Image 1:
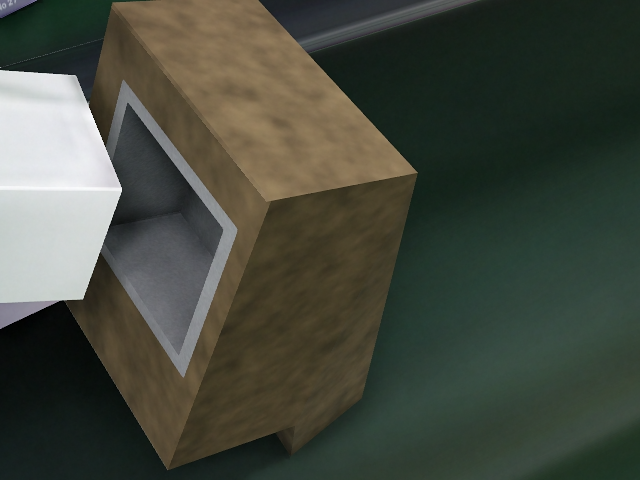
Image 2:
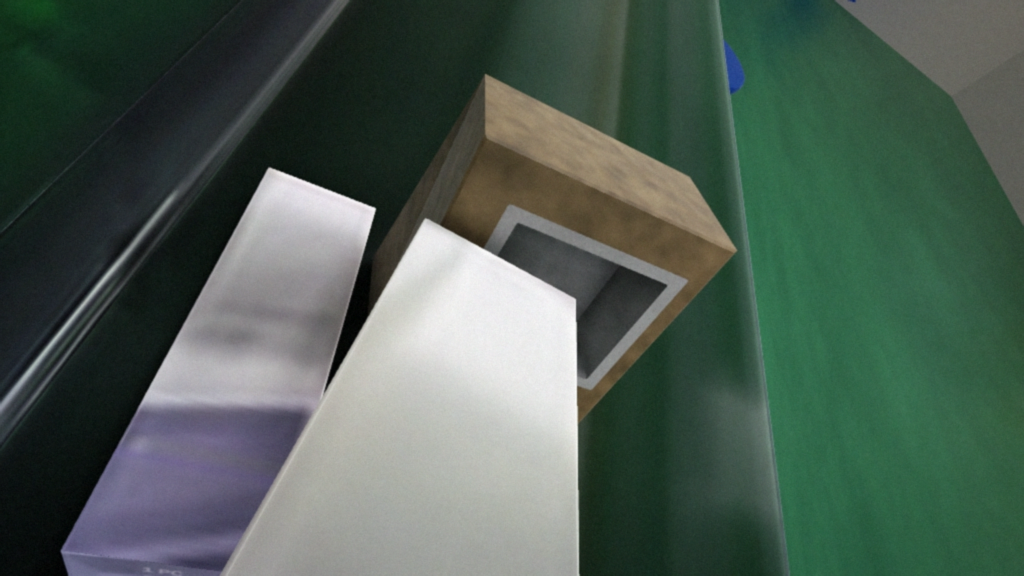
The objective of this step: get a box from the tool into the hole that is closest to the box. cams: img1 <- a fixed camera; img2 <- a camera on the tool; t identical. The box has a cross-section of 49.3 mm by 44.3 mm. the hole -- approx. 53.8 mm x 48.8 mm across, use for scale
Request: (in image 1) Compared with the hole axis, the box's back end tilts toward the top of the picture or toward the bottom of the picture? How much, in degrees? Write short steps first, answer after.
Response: Leading end at (79, 187)
10 mm back along its center line: (45, 186)
If it were straight, that would be at (47, 192)
The difference has a component of 5.8 px toward the top of the picture
At about 3.49 px/mm, that's 5.8 / 3.49 = 1.7 mm
Its back end leans asin(1.7 / 10) = 10° that way, so its leading end points toward the bottom of the picture
Final answer: 10° up

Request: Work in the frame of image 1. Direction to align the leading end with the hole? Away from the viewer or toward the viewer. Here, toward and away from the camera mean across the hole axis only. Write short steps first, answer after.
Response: Image 1: leading end at (79, 187), hole at (153, 229)
Image 2: leading end at (468, 314), hole at (556, 310)
Let g be the gap along the axis, d the offset away from image 1's camera, and s the offset downward in image 1
s ≈ -15.6 mm
In image 1 it looks 18.6 mm out along the axis: 0.88 g + 0.48 d + 0.01 s = 18.6
In image 2 it looks -26.5 mm across the axis (right is positive): -0.99 d + 0.16 s = -26.5
Solving: g = 8.1 mm, d = 24.2 mm
Final answer: toward

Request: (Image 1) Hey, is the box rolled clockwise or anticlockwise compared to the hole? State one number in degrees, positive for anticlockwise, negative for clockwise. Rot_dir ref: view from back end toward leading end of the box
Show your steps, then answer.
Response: Across its leading end, its midline runs from (61, 240) to (97, 129)
Matched to the hole, that would run from (62, 242) to (97, 127)
So it's rolled about 2° clockwise
Final answer: -2

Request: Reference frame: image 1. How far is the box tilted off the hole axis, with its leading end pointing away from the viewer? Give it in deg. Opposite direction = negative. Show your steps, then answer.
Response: If it were straight, the box would be seen about 65° from end-on
It's seen about 70° from end-on
Its back end leans 70 - 65 = 5° away from the viewer, so its leading end points toward the viewer
Final answer: -5
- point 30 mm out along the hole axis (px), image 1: (54, 248)
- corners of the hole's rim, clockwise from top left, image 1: (127, 101), (223, 229), (178, 356), (94, 229)
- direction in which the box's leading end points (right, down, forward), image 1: [0.84, -0.02, 0.53]
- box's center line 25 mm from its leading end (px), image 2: (452, 367)
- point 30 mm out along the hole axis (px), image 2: (567, 381)
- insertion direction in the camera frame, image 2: [-0.04, -0.63, 0.78]
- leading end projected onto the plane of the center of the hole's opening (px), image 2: (468, 296)
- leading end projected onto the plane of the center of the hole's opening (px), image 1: (104, 182)
